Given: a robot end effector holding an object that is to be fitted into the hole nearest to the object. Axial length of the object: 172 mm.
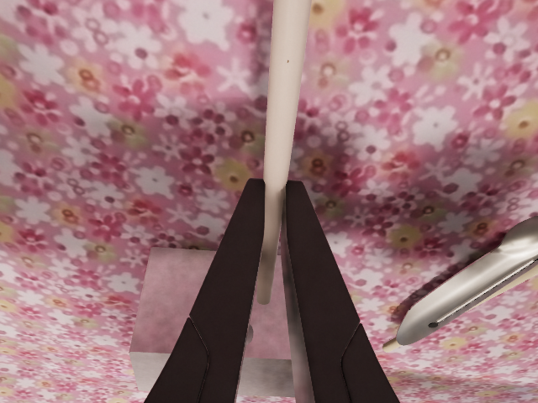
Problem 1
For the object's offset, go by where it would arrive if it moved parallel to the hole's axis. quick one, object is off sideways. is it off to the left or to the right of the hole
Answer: to the right
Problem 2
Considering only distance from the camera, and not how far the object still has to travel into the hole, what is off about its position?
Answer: It is too far from the camera
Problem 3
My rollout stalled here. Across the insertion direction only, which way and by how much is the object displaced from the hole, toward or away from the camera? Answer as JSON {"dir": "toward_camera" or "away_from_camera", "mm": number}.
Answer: {"dir": "away_from_camera", "mm": 1.4}
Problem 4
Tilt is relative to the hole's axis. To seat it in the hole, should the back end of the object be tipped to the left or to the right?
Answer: right
